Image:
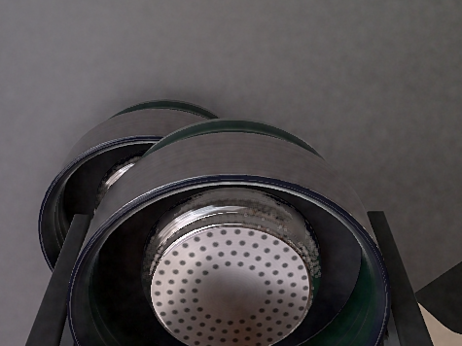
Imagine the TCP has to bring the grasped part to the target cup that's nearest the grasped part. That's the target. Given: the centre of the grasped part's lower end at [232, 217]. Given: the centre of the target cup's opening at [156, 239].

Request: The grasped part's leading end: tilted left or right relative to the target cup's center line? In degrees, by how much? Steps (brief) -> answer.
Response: Leading end at [232, 217]
30 mm back along its center line: [232, 293]
If it were straight, that would be at [231, 294]
The difference has a component of 0.9 px right
At about 4.49 px/mm, that's 0.9 / 4.49 = 0.2 mm
Its back end leans asin(0.2 / 30) = 0° that way
Final answer: 0 deg
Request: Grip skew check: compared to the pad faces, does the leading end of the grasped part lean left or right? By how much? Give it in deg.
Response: 0 deg
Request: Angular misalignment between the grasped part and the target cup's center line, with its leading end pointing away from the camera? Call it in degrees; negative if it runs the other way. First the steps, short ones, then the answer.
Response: Leading end at [232, 217]
30 mm back along its center line: [232, 293]
If it were straight, that would be at [231, 294]
The difference has a component of 1.1 px towards the camera
At about 3.56 px/mm, that's 1.1 / 3.56 = 0.3 mm
Its back end leans asin(0.3 / 30) = 1° that way, so its leading end points away from the camera
Final answer: +1
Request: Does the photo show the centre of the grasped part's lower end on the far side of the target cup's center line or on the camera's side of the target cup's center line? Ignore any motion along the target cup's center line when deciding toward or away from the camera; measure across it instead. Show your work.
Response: Leading end at [232, 217], target cup at [156, 239]
Gap along the axis ≈ 11.3 mm
Pushed straight in, it lands at [232, 194]
Its miss has a component of 51.8 px towards the camera
Scale that way ≈ 2.87 px/mm
Offset = 51.8 / 2.87 = 18.0 mm
Final answer: Camera's side
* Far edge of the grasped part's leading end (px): [219, 303]
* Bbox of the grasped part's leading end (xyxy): [120, 117, 341, 303]
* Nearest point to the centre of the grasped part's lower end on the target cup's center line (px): [150, 263]
